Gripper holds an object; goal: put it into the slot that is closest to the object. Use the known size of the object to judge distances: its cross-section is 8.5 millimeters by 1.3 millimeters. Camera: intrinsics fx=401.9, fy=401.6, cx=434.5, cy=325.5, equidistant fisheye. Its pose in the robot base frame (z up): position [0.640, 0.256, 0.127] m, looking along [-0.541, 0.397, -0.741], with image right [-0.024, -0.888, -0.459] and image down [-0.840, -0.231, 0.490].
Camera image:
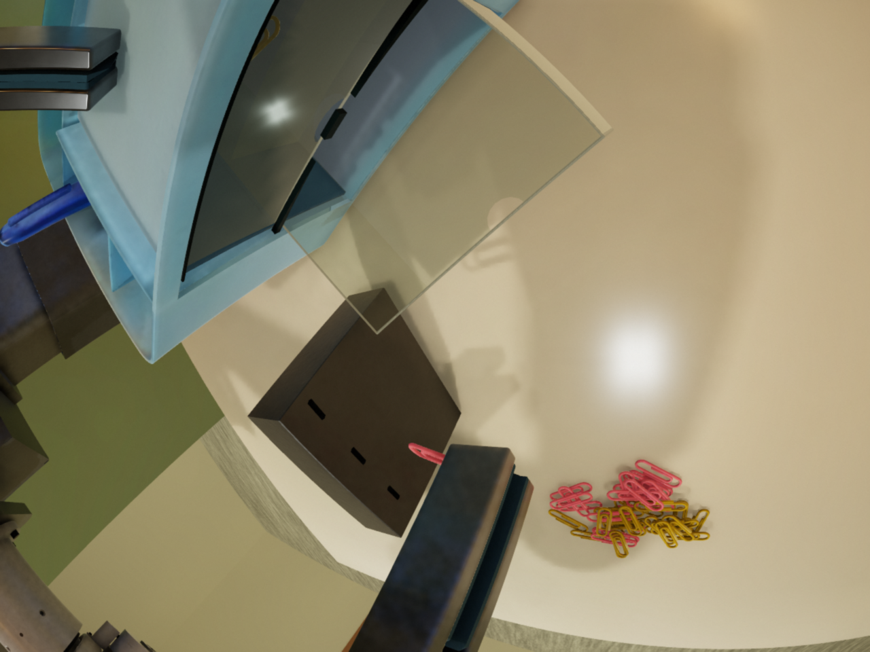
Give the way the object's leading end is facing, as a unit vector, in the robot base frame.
[-0.32, 0.92, -0.22]

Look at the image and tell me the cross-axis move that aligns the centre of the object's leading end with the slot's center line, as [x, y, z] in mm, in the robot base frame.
[-2.6, -1.1, 5.1]

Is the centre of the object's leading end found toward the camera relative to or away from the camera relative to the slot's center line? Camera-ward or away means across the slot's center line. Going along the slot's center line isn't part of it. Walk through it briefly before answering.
Leading end at (410, 447), slot at (358, 456)
Gap along the axis ≈ 24.2 mm
Pushed straight in, it lands at (362, 442)
Its miss has a component of 2.3 px away from the camera
Scale that way ≈ 1.83 px/mm
Offset = 2.3 / 1.83 = 1.3 mm
Final answer: away

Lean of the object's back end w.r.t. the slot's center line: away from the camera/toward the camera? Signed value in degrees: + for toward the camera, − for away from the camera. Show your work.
Leading end at (410, 447)
10 mm back along its center line: (430, 455)
If it were straight, that would be at (433, 449)
The difference has a component of 1.7 px toward the camera
At about 1.74 px/mm, that's 1.7 / 1.74 = 1.0 mm
Its back end leans asin(1.0 / 10) = 6° that way, so its leading end points away from the camera
Final answer: 6

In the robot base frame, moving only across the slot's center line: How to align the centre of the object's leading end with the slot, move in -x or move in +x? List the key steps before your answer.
Move down in the image ≈ 5.7 mm, along [-0.61, -0.25, 0.75]
Move away from the camera ≈ -1.2 mm, along [-0.69, -0.28, -0.66]
x: 5.7 × -0.61 + -1.2 × -0.69 = -2.6 mm
Final answer: -x

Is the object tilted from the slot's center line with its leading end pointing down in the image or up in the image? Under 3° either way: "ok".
up

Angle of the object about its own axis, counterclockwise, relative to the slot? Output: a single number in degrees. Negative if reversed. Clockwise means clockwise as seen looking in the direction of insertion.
4

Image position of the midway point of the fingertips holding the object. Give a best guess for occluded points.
(493, 468)

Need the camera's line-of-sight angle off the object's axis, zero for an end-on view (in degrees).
46

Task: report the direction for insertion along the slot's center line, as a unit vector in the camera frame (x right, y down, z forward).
[-0.81, 0.11, 0.57]

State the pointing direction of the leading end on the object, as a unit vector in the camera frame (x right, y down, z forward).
[-0.71, -0.05, 0.70]
